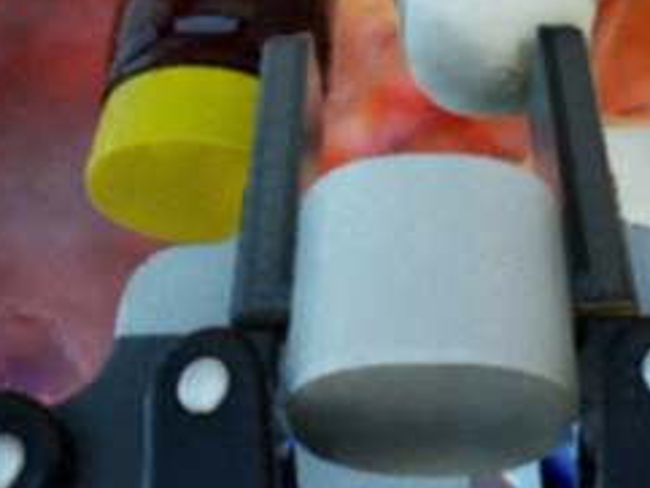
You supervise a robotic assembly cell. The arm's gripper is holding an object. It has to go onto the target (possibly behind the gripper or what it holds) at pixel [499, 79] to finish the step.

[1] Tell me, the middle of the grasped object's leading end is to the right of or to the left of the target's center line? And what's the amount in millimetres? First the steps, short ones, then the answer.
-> Leading end at [429, 240], target at [499, 79]
Gap along the axis ≈ 22.1 mm
Pushed straight on, it lands at [429, 87]
Its miss has a component of 70.3 px left
Scale that way ≈ 7.16 px/mm
Offset = 70.3 / 7.16 = 9.8 mm
Answer: 9.8 mm left

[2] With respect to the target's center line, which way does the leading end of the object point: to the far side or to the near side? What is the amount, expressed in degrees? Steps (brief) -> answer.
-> If it were straight, the object would be seen about 65° from end-on
It's seen about 67° from end-on
Its back end leans 67 - 65 = 2° to the far side, so its leading end points to the near side
Answer: 2° to the near side

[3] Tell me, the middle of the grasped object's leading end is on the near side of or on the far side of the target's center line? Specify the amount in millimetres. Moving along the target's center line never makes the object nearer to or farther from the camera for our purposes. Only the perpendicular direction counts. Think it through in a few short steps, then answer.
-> Leading end at [429, 240], target at [499, 79]
Gap along the axis ≈ 22.1 mm
Pushed straight on, it lands at [429, 87]
Its miss has a component of 7.4 px to the far side
Scale that way ≈ 4.04 px/mm
Offset = 7.4 / 4.04 = 1.8 mm
Answer: 1.8 mm to the far side
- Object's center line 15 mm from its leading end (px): [430, 372]
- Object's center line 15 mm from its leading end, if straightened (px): [429, 371]
